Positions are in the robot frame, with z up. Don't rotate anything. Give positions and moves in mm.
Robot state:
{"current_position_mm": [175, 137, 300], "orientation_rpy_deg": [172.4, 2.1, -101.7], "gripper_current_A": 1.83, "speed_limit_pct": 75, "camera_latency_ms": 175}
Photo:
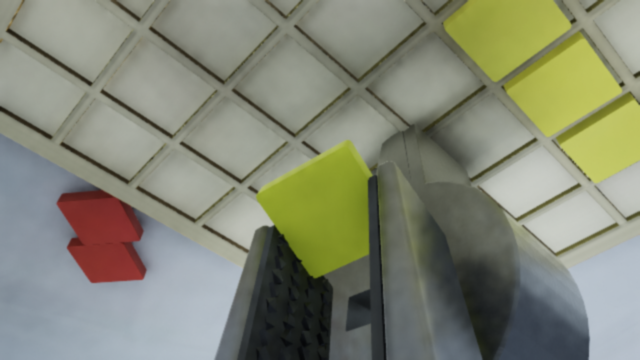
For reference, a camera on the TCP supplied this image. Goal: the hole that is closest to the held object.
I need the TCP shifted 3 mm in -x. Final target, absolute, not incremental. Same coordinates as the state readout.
[172, 137, 300]
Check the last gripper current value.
1.83 A
